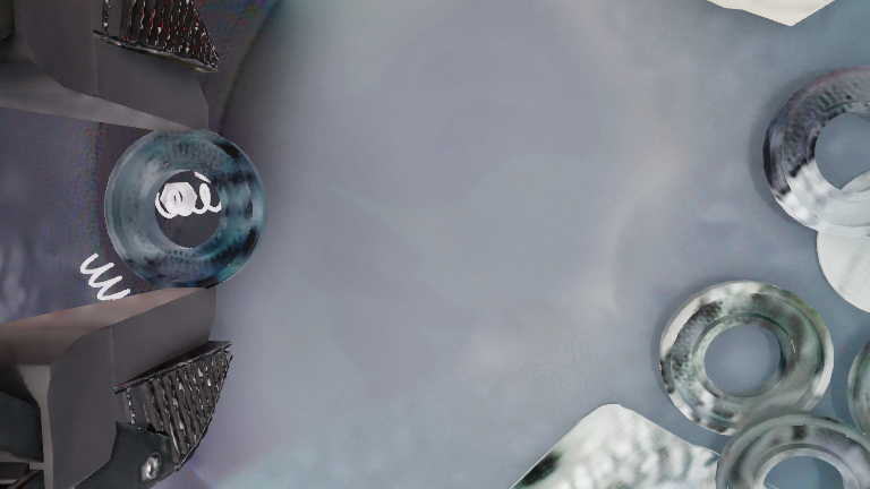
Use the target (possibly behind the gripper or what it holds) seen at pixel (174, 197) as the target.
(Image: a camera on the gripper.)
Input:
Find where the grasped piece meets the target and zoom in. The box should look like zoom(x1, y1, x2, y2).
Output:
zoom(80, 90, 330, 340)
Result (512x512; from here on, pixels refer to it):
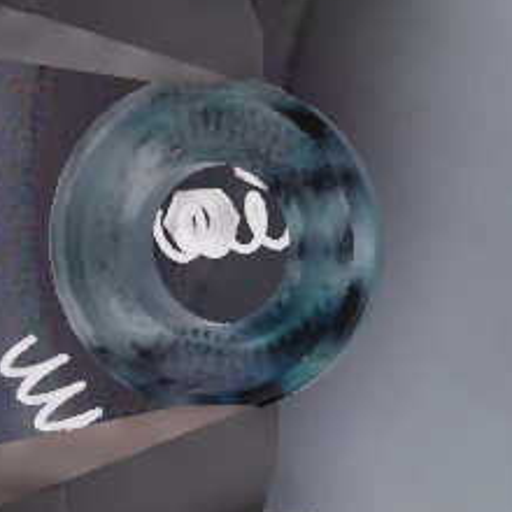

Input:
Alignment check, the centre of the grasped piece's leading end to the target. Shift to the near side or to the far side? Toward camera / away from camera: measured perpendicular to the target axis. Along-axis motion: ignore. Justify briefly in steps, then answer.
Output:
Leading end at (228, 244), target at (193, 219)
Gap along the axis ≈ 6.0 mm
Pushed straight on, it lands at (248, 243)
Its miss has a component of 53.4 px to the near side
Scale that way ≈ 6.35 px/mm
Offset = 53.4 / 6.35 = 8.4 mm
So: far side

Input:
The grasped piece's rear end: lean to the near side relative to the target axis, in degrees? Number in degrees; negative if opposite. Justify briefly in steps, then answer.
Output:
Leading end at (228, 244)
10 mm back along its center line: (192, 244)
If it were straight, that would be at (191, 246)
The difference has a component of 1.1 px to the near side
At about 6.92 px/mm, that's 1.1 / 6.92 = 0.2 mm
Its rear end leans asin(0.2 / 10) = 1° that way, so its leading end points to the far side
So: 1
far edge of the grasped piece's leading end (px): (73, 247)
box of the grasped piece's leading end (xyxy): [74, 80, 385, 406]
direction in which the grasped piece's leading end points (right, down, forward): [0.10, -0.05, 0.99]
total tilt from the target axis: 2°
